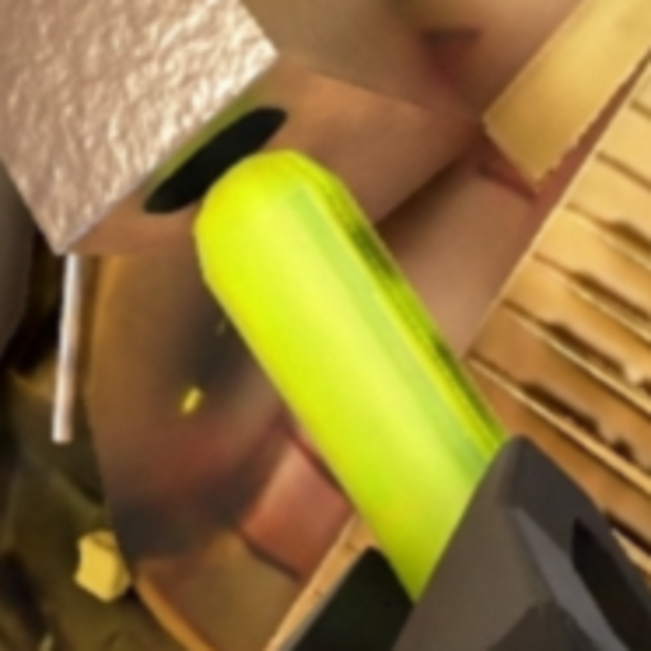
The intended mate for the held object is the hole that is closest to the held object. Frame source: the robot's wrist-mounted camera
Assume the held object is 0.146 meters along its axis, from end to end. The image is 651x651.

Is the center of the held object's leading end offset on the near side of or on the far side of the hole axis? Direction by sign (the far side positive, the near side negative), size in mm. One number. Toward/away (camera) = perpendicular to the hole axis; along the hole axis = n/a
3.9

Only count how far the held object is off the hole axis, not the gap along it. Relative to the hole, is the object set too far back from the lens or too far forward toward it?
Too far back from the lens, 3.9 mm.

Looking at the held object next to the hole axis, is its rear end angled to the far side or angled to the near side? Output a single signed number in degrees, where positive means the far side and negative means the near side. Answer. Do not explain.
-1

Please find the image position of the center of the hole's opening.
(215, 161)

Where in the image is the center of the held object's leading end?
(238, 176)

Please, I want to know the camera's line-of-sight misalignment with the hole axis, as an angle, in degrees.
69°

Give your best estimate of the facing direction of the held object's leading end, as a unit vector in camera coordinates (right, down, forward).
[-0.55, -0.74, 0.38]

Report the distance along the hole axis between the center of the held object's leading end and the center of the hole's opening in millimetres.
2.4 mm

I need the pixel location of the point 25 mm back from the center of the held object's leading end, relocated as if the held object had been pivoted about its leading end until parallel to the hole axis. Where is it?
(329, 316)

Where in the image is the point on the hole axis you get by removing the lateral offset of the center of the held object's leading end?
(224, 174)

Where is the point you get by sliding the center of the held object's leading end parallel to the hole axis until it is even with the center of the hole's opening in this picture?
(230, 163)

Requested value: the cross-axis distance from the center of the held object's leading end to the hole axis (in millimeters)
4.2 mm

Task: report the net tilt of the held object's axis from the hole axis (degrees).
1°
